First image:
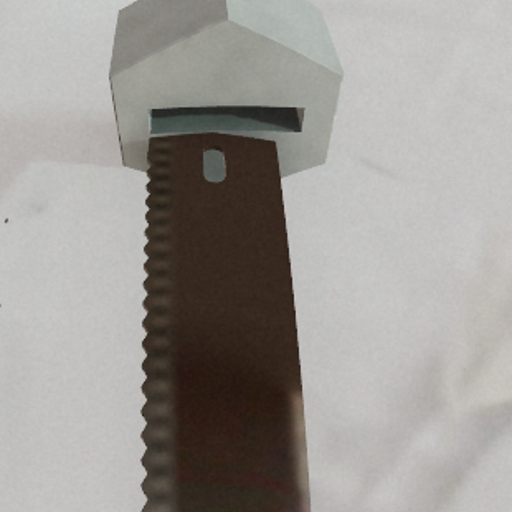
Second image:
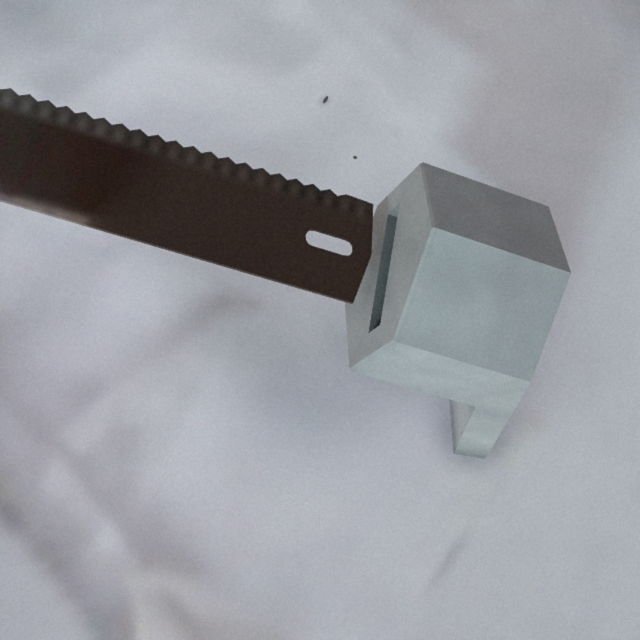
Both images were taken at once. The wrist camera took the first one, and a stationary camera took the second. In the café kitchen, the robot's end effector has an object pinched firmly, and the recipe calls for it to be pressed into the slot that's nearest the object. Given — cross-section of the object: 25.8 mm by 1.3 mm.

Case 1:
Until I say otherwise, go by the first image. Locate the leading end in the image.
(212, 134)
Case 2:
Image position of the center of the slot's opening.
(226, 118)
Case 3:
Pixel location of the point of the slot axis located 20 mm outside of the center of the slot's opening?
(231, 174)
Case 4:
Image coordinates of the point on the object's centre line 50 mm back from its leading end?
(220, 318)
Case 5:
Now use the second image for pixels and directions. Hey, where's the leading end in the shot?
(370, 255)
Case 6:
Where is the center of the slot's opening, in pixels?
(384, 267)
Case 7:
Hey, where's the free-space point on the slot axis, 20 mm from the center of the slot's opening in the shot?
(305, 242)
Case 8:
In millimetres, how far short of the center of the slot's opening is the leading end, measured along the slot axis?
3.1 mm
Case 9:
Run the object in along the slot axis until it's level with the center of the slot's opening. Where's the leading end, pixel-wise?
(382, 259)
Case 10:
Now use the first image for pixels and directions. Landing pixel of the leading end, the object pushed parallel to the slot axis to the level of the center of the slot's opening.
(212, 126)
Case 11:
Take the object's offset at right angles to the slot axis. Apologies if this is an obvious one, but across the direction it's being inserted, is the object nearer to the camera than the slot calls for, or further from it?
further
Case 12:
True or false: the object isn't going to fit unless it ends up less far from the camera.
True
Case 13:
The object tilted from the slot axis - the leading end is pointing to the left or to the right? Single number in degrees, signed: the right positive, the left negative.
1
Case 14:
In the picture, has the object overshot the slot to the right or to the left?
It has overshot to the left.
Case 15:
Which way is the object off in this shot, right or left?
It's off to the left.
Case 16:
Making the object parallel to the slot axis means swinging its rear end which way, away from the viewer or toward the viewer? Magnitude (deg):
Toward, 3°
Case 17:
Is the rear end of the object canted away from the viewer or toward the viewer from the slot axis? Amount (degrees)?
Away, 3°
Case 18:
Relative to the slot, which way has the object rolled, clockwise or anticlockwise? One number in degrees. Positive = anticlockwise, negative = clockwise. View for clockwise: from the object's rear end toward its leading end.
-4
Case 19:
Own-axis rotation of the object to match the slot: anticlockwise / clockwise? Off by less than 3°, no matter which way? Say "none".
Anticlockwise
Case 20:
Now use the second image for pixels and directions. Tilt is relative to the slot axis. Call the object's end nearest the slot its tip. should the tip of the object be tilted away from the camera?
yes
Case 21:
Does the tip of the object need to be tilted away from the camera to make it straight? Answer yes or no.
yes
